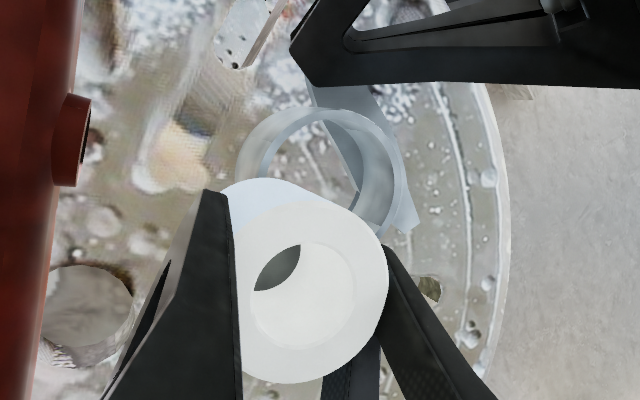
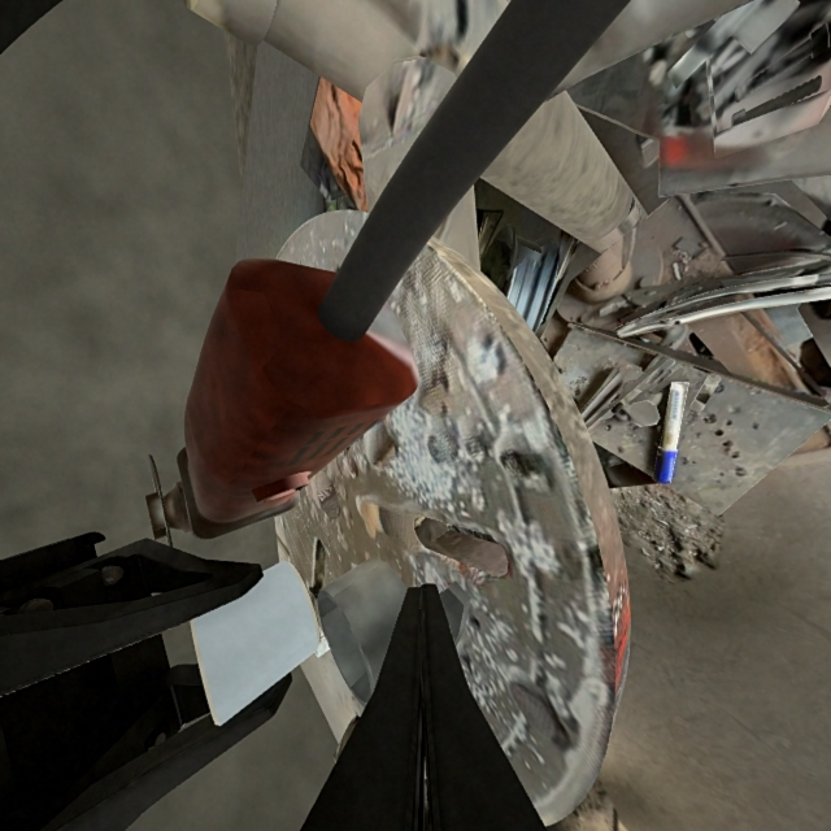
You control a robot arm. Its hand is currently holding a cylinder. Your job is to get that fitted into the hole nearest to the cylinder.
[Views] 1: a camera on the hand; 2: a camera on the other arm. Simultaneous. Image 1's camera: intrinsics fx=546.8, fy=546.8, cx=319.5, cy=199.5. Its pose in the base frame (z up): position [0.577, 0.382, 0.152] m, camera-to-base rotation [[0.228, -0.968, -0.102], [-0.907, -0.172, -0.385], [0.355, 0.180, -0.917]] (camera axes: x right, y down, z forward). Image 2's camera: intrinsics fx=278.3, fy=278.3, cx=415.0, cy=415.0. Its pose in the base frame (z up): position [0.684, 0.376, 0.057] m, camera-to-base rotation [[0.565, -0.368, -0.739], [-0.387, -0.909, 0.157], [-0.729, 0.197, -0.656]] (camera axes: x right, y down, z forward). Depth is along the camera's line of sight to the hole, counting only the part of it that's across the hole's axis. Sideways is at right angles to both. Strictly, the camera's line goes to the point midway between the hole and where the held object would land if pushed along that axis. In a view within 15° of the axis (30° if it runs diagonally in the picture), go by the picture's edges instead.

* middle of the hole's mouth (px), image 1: [332, 189]
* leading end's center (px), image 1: [260, 250]
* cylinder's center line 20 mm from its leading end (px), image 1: [285, 275]
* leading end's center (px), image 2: [302, 601]
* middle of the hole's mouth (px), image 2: [342, 646]
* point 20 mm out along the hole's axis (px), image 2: [283, 694]
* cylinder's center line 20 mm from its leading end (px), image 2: [245, 637]
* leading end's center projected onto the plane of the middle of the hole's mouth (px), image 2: [313, 594]
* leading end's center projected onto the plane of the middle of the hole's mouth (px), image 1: [255, 245]
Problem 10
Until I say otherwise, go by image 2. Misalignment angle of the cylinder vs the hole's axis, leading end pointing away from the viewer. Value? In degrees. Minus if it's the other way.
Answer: 0.4
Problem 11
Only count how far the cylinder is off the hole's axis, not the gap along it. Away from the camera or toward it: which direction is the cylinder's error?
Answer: Away from the camera.
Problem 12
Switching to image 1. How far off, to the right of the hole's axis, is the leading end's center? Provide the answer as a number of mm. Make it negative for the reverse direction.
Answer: -19.9
